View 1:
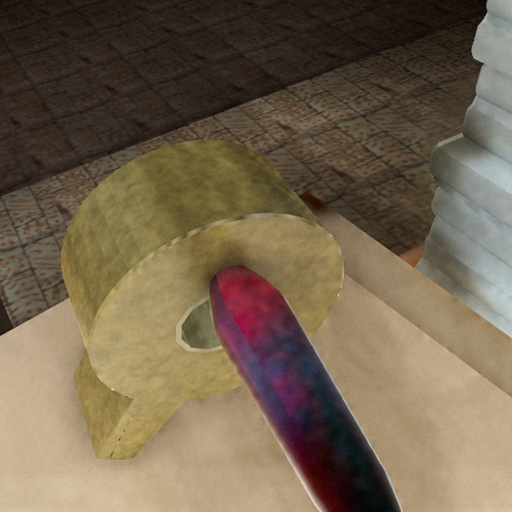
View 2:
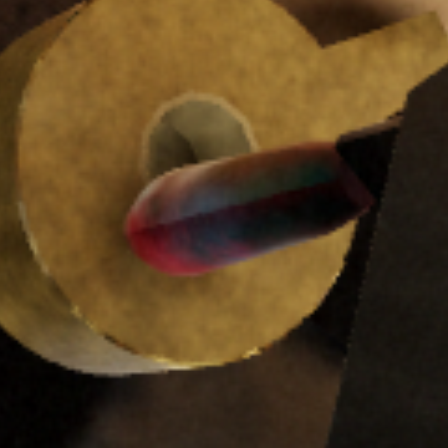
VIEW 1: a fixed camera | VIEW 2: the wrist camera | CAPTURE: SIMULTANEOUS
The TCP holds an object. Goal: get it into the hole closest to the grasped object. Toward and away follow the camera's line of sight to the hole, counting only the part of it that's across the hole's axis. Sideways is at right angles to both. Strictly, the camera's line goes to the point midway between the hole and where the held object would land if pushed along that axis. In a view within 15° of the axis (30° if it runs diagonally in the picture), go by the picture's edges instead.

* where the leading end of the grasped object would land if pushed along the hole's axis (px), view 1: (227, 277)
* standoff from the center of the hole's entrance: 0.001 m
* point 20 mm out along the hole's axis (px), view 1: (256, 388)
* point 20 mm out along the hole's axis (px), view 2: (261, 140)
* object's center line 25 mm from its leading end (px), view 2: (229, 210)
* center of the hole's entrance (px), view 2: (201, 159)
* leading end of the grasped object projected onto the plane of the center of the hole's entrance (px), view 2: (148, 231)
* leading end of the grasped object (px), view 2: (151, 231)
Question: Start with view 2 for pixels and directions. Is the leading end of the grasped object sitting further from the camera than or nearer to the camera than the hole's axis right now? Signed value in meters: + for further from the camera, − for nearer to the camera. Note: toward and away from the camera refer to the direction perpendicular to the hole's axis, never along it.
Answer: -0.013
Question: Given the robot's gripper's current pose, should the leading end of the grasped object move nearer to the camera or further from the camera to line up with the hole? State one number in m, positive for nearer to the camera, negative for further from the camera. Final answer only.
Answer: -0.013
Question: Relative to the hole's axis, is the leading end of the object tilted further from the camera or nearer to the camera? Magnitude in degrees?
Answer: nearer, 1°
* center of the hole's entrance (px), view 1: (219, 321)
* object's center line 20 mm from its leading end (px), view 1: (270, 349)
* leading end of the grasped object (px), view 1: (229, 280)
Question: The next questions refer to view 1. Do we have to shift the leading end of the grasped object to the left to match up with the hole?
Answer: yes
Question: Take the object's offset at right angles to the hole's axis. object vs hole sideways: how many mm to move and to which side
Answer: 7 mm, left
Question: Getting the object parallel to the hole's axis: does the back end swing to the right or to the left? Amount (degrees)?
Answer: right, 1°
